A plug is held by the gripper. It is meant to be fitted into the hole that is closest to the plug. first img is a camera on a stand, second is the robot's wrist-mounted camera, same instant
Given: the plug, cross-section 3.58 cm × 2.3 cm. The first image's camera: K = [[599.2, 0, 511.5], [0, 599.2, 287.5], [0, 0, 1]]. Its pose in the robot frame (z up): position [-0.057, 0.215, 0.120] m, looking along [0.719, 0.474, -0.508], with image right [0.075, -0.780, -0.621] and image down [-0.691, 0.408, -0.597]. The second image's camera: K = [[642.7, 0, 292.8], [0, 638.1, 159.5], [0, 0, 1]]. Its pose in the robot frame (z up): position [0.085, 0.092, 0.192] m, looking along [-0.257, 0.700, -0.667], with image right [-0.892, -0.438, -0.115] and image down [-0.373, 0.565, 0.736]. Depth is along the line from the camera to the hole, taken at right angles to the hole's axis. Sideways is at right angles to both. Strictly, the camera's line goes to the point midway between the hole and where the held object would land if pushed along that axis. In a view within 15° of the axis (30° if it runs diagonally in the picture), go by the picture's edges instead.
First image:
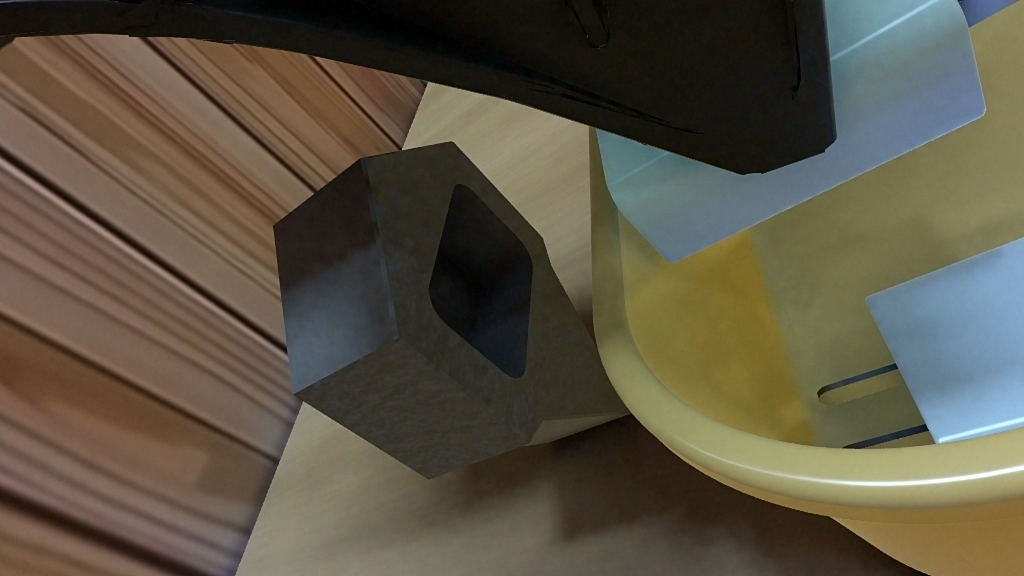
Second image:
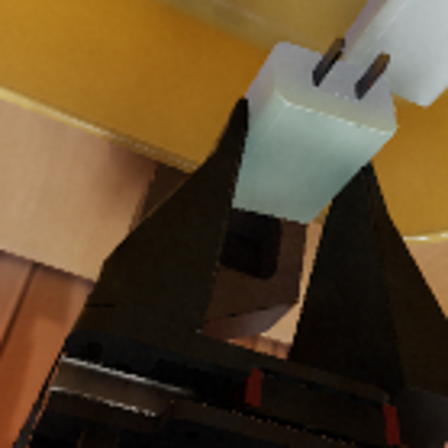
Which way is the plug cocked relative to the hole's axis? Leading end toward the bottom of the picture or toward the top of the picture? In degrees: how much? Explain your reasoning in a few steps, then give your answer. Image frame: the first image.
Leading end at (628, 168)
30 mm back along its center line: (793, 72)
If it were straight, that would be at (794, 73)
The difference has a component of 1.0 px toward the top of the picture
At about 6.33 px/mm, that's 1.0 / 6.33 = 0.2 mm
Its back end leans asin(0.2 / 30) = 0° that way
So: 0 degrees
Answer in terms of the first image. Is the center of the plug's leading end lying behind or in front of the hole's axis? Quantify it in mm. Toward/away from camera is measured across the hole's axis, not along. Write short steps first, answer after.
The first image: leading end at (628, 168), hole at (488, 275)
The second image: leading end at (263, 183), hole at (227, 231)
Let g be the gap along the axis, d the offset away from the first image's camera, and s the offset downward in the first image
s ≈ -4.8 mm
In the first image it looks 31.9 mm out along the axis: 0.87 g + 0.5 d + 0.01 s = 31.9
In the second image it looks -0.1 mm across the axis (right is positive): -0.98 d + 0.2 s = -0.1
Solving: g = 37.2 mm, d = -0.9 mm
So: 0.9 mm in front
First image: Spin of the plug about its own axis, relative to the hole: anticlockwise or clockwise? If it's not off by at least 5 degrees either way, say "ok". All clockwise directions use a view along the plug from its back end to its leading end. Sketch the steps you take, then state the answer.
Across its leading end, its midline runs from (594, 128) to (659, 203)
Matched to the hole, that would run from (593, 122) to (660, 209)
So it's rolled about 10° anticlockwise
So: anticlockwise
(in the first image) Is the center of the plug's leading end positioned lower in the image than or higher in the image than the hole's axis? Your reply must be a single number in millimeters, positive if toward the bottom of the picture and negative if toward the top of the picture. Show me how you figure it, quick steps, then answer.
Leading end at (628, 168), hole at (488, 275)
Gap along the axis ≈ 37.2 mm
Pushed straight in, it lands at (475, 256)
Its miss has a component of 22.7 px toward the top of the picture
Scale that way ≈ 4.71 px/mm
Offset = 22.7 / 4.71 = 4.8 mm
So: -4.8
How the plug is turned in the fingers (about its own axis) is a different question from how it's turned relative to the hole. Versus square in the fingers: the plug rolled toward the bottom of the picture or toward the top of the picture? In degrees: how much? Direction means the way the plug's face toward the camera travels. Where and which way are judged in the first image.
8 degrees down
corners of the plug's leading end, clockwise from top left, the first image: (583, 70), (643, 145), (677, 274), (608, 200)
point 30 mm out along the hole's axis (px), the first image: (608, 209)
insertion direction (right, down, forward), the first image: [-0.78, 0.41, 0.47]
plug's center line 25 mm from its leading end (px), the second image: (298, 137)
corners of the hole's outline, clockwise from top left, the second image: (182, 180), (284, 219), (274, 284), (162, 244)
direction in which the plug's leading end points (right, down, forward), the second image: [-0.44, 0.56, 0.70]
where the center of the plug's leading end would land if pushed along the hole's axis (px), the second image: (220, 239)
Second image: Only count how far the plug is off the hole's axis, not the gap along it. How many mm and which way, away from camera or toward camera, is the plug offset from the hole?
4.9 mm toward the camera.
